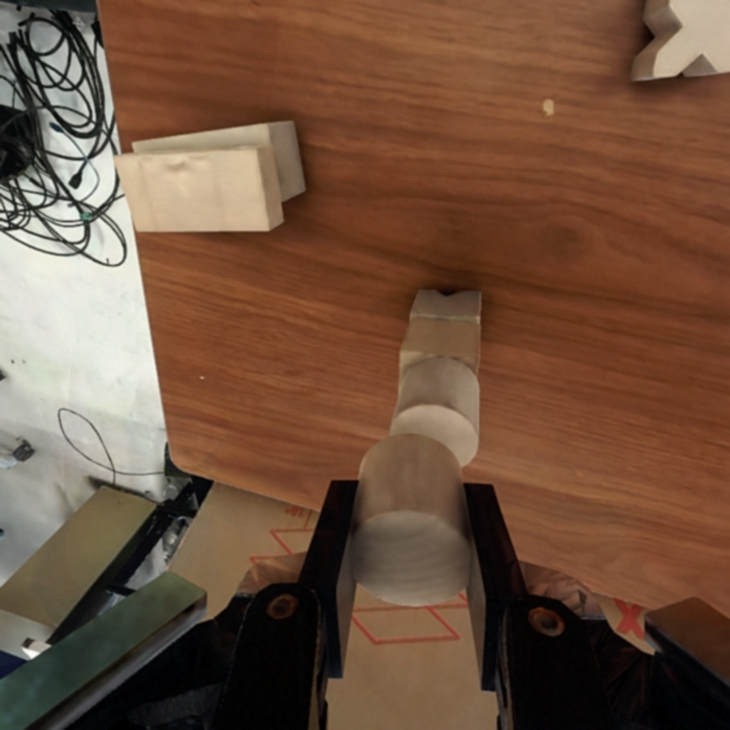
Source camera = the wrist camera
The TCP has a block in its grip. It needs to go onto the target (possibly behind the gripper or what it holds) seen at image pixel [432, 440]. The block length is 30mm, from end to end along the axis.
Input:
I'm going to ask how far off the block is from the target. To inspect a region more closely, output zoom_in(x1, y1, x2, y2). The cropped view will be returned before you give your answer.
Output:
zoom_in(290, 250, 620, 580)
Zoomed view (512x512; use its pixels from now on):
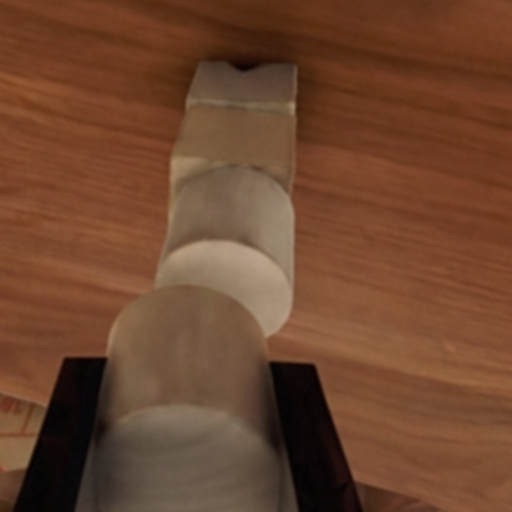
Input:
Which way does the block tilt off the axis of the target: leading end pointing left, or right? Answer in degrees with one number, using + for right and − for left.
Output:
-7
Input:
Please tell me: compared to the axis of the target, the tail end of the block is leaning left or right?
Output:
right
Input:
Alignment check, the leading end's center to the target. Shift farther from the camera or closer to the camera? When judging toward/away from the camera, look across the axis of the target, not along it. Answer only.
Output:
farther
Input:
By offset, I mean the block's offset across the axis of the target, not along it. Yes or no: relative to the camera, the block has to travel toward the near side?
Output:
No
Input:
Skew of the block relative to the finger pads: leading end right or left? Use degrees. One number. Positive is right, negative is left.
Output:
0
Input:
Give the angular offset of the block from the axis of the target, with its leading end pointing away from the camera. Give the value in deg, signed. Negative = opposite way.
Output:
8
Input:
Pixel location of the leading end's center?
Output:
x=187, y=350
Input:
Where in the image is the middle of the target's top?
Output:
x=221, y=296
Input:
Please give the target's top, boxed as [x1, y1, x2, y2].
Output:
[153, 241, 292, 347]
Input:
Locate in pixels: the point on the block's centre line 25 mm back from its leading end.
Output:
x=186, y=459
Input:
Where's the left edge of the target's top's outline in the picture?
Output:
x=153, y=282
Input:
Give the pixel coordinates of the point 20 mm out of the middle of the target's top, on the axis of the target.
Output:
x=210, y=368
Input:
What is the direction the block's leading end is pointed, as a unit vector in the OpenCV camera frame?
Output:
[0.10, -0.41, 0.91]
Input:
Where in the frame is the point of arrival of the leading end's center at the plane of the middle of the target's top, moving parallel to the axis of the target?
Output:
x=201, y=280
